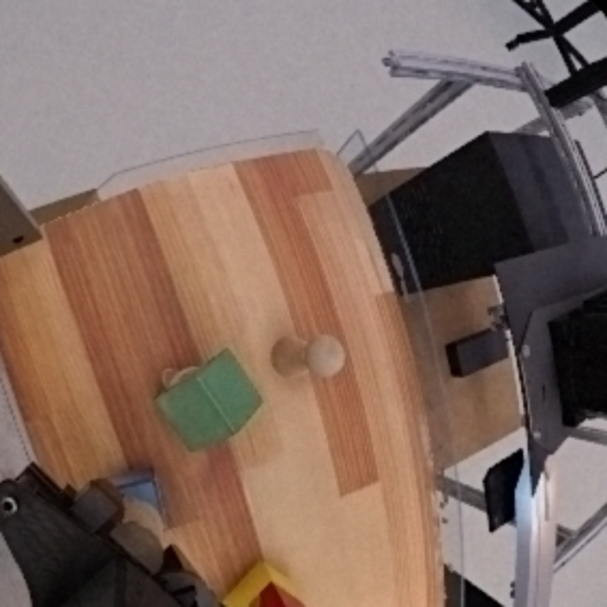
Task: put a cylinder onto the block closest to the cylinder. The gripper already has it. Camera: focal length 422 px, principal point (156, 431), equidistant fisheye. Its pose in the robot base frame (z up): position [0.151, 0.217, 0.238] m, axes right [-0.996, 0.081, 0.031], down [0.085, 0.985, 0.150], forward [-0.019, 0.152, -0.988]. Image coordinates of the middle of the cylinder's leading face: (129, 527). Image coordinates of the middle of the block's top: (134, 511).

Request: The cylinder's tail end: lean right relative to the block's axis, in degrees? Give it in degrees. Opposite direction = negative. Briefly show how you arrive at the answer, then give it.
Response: Leading end at (129, 527)
20 mm back along its center line: (126, 546)
If it were straight, that would be at (128, 545)
The difference has a component of 1.3 px left
At about 2.49 px/mm, that's 1.3 / 2.49 = 0.5 mm
Its tail end leans asin(0.5 / 20) = 1° that way, so its leading end points right
So: -1

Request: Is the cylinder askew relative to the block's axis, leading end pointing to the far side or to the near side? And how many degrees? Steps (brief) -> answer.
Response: Leading end at (129, 527)
20 mm back along its center line: (126, 546)
If it were straight, that would be at (128, 545)
The difference has a component of 0.6 px to the far side
At about 2.24 px/mm, that's 0.6 / 2.24 = 0.3 mm
Its tail end leans asin(0.3 / 20) = 1° that way, so its leading end points to the near side
So: 1 deg to the near side

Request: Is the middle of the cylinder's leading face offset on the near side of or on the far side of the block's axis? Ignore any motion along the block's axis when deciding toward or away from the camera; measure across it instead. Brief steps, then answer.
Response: Leading end at (129, 527), block at (134, 511)
Gap along the axis ≈ 31.9 mm
Pushed straight on, it lands at (131, 504)
Its miss has a component of 6.3 px to the near side
Scale that way ≈ 1.81 px/mm
Offset = 6.3 / 1.81 = 3.5 mm
So: Near side

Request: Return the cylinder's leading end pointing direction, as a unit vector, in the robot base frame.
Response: [-0.03, -0.01, -1.00]

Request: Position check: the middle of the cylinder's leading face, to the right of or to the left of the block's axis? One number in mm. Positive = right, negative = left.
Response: -1.7

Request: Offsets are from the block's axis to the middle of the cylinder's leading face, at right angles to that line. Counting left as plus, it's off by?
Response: 1.7 mm

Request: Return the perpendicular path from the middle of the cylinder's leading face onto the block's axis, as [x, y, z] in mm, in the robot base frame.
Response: [-1.1, 3.7, 0.0]

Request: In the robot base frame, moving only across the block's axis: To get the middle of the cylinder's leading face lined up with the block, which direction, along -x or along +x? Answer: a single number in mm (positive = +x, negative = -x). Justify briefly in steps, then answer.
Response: Move right ≈ 1.7 mm, along [-0.99, 0.16, 0.00]
Move to the far side ≈ 3.5 mm, along [0.16, 0.99, 0.00]
x: 1.7 × -0.99 + 3.5 × 0.16 = -1.1 mm
So: -1.1
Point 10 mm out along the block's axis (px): (133, 517)
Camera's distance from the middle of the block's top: 22.1 cm
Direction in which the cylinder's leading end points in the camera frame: [0.00, -0.16, 0.99]
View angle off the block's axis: 20 deg
